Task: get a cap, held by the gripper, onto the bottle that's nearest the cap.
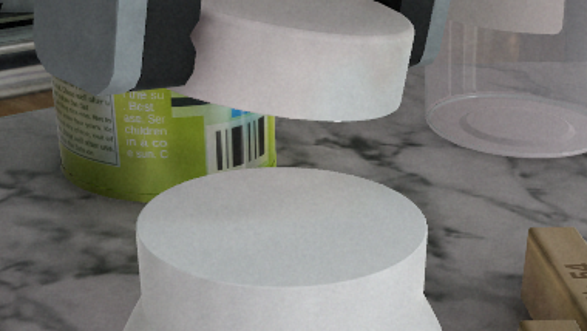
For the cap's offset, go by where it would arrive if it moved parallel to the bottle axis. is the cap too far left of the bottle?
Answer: yes
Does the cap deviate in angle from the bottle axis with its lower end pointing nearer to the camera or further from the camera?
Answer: Nearer
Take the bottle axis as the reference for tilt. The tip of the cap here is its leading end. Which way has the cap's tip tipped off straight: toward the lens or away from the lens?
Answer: Toward the lens, by 2°.
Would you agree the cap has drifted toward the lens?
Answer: No
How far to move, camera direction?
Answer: 36.0 mm toward the camera.
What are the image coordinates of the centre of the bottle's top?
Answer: [284, 219]
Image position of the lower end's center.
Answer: [262, 74]
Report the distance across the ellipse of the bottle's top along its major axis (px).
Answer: 291 px
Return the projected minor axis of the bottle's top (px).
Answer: 120 px
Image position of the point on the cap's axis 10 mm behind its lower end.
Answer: [271, 13]
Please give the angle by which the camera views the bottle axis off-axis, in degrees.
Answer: 66°
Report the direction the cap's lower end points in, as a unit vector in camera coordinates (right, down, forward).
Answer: [-0.21, 0.87, 0.44]
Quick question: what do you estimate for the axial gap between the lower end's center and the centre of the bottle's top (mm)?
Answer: 10.2 mm
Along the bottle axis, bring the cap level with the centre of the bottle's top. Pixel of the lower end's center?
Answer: [263, 133]
